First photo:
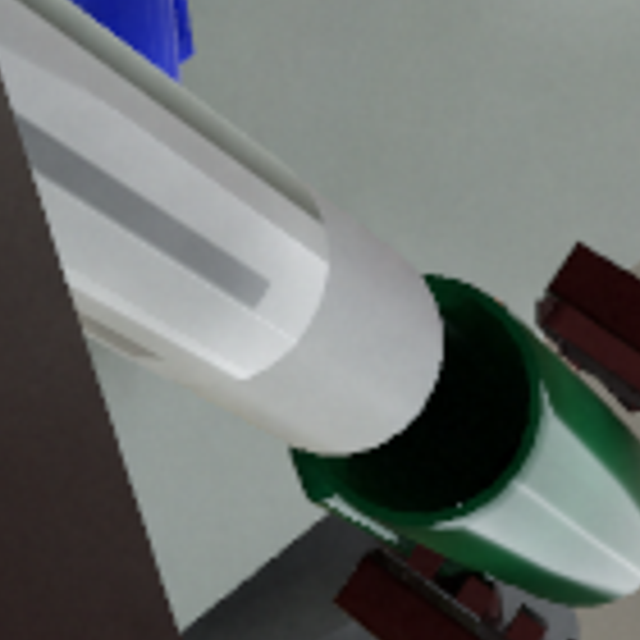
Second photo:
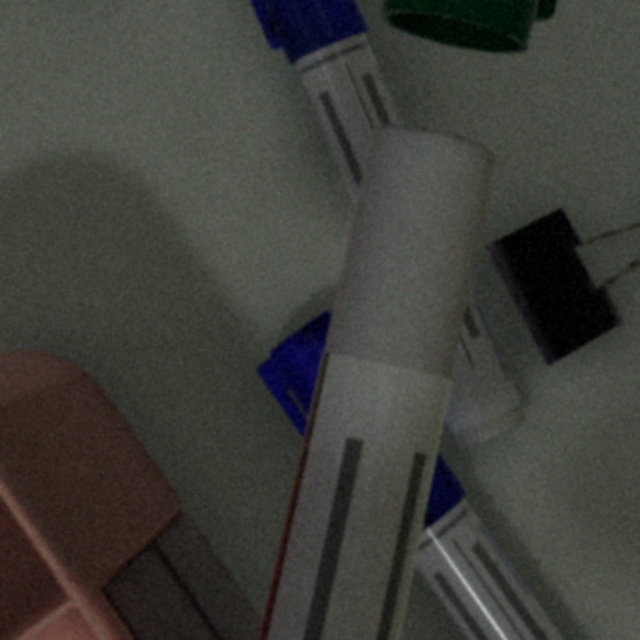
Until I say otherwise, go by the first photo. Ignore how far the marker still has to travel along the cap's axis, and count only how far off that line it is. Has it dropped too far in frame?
No
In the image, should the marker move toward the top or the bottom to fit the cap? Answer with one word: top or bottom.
bottom
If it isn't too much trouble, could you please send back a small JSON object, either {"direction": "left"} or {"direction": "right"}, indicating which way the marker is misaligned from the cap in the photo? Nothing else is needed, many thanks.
{"direction": "left"}
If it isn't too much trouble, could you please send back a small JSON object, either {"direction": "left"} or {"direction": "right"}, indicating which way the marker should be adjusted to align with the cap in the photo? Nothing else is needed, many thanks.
{"direction": "right"}
